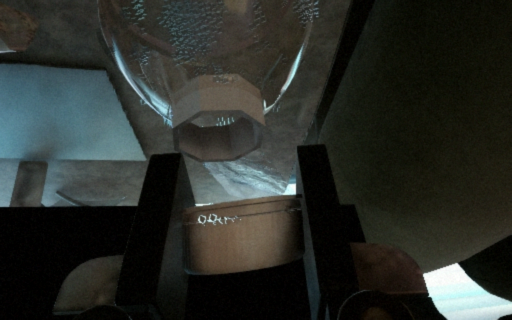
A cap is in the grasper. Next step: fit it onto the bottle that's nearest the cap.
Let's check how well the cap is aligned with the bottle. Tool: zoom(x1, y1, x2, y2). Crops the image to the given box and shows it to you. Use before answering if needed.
zoom(100, 30, 390, 320)
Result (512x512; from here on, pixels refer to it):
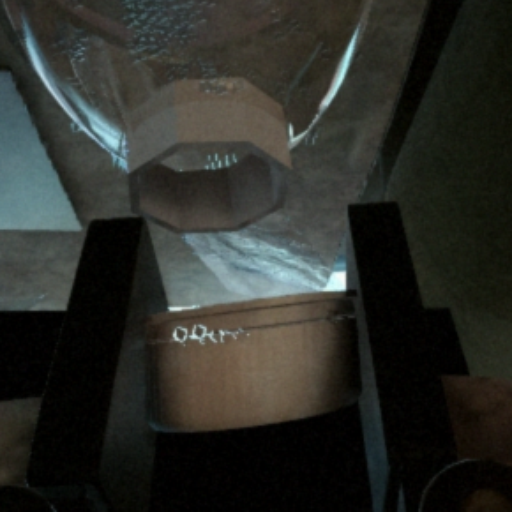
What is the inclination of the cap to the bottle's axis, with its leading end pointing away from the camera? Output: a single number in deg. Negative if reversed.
-24
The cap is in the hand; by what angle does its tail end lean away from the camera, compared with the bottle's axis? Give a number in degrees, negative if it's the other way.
24
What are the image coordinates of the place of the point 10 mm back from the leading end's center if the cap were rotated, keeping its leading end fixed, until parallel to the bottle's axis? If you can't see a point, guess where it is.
(256, 374)
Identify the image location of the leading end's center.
(248, 302)
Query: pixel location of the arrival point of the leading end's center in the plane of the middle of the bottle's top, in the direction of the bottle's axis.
(235, 186)
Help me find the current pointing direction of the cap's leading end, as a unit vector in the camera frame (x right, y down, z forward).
[-0.13, -0.98, 0.12]
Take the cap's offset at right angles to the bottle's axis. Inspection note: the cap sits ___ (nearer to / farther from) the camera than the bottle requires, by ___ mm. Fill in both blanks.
Nearer to, 1 mm
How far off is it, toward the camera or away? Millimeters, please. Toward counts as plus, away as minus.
+1 mm
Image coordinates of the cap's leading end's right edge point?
(361, 288)
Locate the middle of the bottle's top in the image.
(209, 191)
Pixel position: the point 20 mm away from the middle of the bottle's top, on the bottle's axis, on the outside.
(220, 316)
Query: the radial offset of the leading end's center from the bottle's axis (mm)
4 mm
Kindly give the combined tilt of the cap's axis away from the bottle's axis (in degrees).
24°
